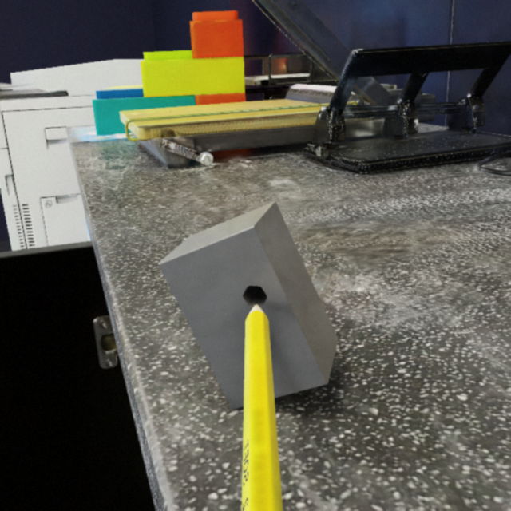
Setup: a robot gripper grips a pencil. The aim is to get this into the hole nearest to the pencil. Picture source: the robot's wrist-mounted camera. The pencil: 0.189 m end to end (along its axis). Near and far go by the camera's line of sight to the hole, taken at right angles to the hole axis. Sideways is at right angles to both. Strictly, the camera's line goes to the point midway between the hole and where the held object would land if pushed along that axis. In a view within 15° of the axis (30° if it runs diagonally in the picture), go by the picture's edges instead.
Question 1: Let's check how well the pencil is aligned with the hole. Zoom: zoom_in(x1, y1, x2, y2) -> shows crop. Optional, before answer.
zoom_in(200, 250, 300, 350)
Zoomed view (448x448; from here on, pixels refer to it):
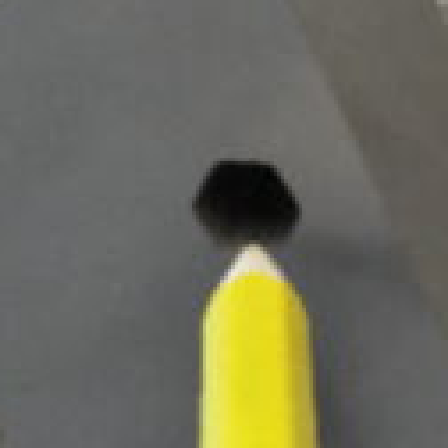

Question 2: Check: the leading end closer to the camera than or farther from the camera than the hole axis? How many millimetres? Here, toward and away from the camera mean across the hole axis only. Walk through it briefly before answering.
Leading end at (253, 241), hole at (246, 209)
Gap along the axis ≈ 0.5 mm
Pushed straight in, it lands at (255, 238)
Its miss has a component of 20.6 px farther from the camera
Scale that way ≈ 11.53 px/mm
Offset = 20.6 / 11.53 = 1.8 mm
=> 1.8 mm farther

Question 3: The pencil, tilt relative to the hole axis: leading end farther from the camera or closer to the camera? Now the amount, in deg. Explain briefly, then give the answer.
Leading end at (253, 241)
30 mm back along its center line: (258, 422)
If it were straight, that would be at (143, 429)
The difference has a component of 58.2 px closer to the camera
At about 13.01 px/mm, that's 58.2 / 13.01 = 4.5 mm
Its tail end leans asin(4.5 / 30) = 9° that way, so its leading end points farther from the camera
=> 9 degrees farther

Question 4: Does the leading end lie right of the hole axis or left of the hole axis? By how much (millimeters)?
1.8 mm right

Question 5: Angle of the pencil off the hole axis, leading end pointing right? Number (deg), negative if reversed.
-12

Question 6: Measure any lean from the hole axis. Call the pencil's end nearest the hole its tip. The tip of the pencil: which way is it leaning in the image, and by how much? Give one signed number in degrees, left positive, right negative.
12°
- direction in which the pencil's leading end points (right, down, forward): [-0.01, -0.31, 0.95]
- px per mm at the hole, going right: 13.0
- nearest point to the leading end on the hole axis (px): (244, 211)
